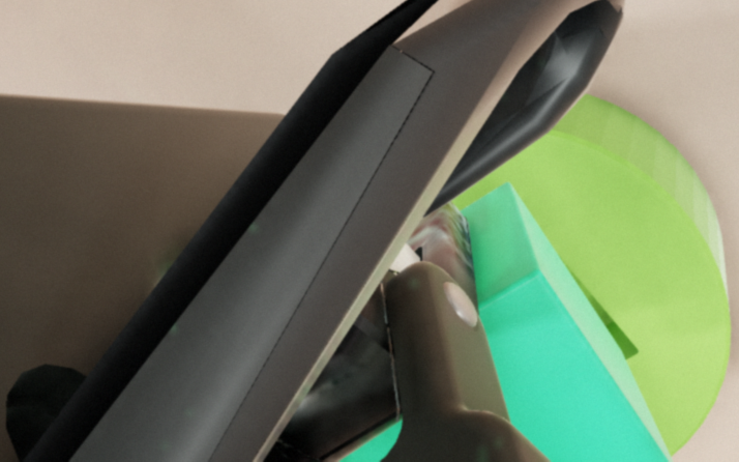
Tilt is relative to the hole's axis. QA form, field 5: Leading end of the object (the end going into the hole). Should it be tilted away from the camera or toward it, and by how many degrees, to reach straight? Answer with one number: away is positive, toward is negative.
-7°
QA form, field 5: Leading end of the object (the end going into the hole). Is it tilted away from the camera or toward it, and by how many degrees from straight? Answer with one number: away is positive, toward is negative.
7°
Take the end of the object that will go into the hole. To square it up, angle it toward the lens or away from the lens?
Toward the lens
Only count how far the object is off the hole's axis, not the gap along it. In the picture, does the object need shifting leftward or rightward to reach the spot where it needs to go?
It needs shifting rightward.
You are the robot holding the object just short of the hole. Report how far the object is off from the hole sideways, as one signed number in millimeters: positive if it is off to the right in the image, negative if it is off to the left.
-5.6 mm
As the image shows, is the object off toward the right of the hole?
No
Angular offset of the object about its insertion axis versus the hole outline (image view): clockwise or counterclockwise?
clockwise
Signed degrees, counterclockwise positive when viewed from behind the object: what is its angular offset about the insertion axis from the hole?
-8
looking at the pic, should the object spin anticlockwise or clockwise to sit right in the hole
anticlockwise
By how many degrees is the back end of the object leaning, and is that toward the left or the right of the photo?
14°, toward the right.
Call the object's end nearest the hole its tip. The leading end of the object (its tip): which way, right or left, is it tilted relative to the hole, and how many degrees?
Left, 14°
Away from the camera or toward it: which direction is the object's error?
Toward the camera.
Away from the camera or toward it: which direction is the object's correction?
Away from the camera.
